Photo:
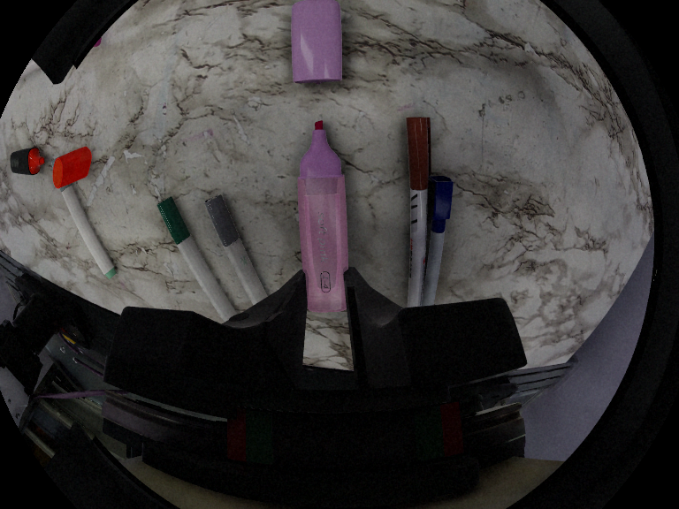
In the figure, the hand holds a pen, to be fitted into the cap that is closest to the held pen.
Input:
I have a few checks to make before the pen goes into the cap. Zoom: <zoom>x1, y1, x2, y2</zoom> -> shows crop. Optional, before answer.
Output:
<zoom>260, 60, 370, 170</zoom>
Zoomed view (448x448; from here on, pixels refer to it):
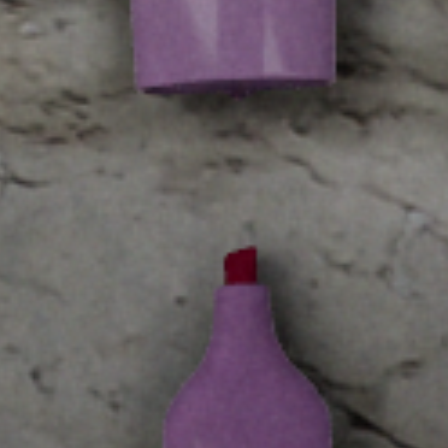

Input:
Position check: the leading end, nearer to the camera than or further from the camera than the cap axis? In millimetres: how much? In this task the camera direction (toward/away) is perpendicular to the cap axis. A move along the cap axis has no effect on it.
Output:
Hard to tell from this view: probably between 0.0 mm and 20.0 mm further. I'd look again from closer, or from another side.

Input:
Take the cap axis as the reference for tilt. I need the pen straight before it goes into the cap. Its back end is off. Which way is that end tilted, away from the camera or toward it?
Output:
Toward the camera.

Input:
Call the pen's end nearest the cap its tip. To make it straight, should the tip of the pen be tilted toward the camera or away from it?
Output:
The tip should be tilted 16° toward the camera.
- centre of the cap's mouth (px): (236, 85)
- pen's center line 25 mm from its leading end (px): (247, 432)
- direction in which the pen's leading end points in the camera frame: [-0.04, -0.95, -0.30]
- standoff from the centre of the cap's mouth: 21.1 mm
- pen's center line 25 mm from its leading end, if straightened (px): (247, 427)
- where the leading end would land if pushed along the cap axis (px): (234, 90)
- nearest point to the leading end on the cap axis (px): (241, 249)
